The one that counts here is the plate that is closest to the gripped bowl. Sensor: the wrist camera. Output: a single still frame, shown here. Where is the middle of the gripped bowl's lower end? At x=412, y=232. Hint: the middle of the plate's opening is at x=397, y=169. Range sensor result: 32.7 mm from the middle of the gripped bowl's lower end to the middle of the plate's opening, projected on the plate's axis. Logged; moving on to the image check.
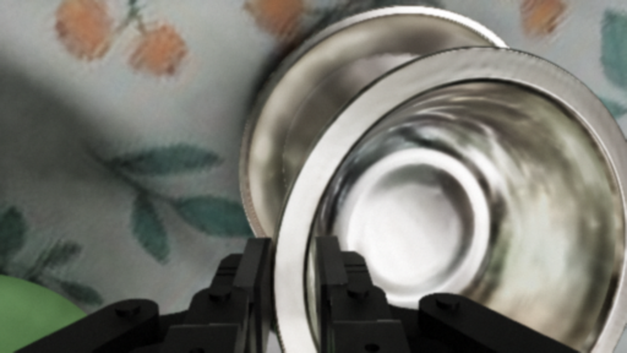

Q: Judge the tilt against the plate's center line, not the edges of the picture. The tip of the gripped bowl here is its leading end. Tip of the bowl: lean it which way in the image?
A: Right

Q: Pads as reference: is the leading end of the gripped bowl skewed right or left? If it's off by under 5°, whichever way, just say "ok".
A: left

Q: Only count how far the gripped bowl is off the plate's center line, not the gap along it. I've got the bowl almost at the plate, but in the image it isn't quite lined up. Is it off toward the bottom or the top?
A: bottom

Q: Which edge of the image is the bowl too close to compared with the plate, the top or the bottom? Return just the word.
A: bottom

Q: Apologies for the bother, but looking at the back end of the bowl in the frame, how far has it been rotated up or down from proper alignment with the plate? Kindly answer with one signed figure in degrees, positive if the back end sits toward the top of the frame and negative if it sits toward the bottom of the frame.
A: +14°

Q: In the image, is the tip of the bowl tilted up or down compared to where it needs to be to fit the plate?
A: down

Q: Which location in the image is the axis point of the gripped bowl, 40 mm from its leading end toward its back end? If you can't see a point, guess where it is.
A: x=470, y=259

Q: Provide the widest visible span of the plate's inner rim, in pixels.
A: 301 px

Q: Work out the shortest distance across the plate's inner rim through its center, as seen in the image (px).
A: 266 px

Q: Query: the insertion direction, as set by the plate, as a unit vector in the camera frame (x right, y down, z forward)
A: [-0.15, -0.37, 0.92]

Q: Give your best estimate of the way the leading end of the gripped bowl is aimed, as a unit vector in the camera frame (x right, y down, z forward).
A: [-0.29, -0.12, 0.95]

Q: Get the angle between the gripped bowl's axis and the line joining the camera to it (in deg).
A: 30°

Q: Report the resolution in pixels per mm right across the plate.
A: 2.2

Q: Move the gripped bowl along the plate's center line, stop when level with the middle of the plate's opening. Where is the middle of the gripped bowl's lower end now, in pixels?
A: x=388, y=198
